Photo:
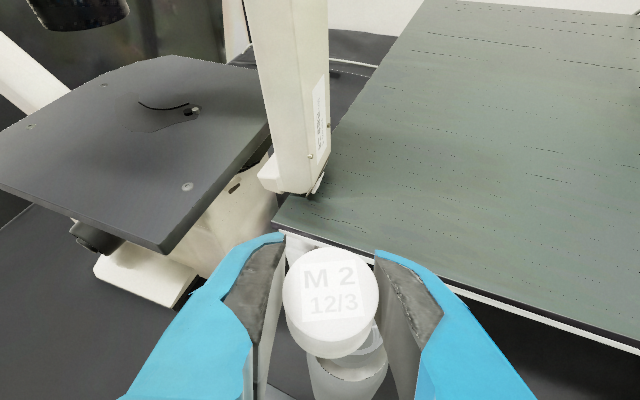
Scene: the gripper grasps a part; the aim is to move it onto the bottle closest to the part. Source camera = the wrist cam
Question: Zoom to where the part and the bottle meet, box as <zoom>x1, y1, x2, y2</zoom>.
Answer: <zoom>210, 170, 440, 400</zoom>
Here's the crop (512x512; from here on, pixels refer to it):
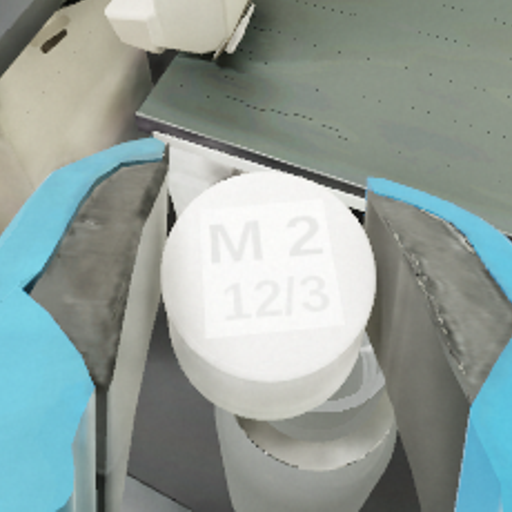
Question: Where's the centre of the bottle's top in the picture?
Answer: [318, 325]
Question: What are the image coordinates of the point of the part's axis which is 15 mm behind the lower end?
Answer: [267, 287]
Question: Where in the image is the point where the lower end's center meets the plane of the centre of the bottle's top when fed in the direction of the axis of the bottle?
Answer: [266, 320]
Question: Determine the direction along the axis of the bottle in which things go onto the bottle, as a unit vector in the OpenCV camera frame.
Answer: [0.02, 0.67, 0.74]
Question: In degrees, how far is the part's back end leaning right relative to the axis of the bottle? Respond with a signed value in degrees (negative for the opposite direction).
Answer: 0.9
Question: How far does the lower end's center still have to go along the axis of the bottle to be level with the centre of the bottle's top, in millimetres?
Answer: 4.3 mm
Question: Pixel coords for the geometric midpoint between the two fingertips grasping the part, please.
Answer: [267, 206]
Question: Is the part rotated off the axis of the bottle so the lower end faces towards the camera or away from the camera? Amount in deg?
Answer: away, 3.4°
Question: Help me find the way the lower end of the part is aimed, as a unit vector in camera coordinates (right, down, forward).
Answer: [0.01, 0.62, 0.78]
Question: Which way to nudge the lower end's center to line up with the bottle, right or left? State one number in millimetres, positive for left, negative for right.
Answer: -11.6
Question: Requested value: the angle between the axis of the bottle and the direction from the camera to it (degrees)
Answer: 21.1°
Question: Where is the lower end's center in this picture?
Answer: [266, 313]
